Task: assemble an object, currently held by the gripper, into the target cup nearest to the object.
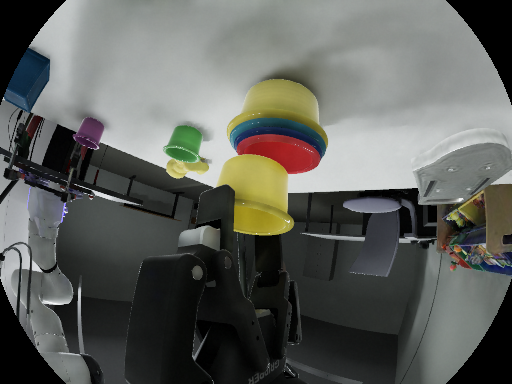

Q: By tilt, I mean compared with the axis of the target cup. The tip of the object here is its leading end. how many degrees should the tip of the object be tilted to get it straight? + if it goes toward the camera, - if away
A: +14°
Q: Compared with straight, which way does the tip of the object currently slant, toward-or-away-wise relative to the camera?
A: Away from the camera
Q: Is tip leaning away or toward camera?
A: away
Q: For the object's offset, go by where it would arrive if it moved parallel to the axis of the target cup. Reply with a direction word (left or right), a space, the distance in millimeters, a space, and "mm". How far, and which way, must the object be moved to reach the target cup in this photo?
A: right 16.2 mm
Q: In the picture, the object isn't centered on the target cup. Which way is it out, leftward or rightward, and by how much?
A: Leftward, 16.2 mm
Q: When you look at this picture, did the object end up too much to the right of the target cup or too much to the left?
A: left
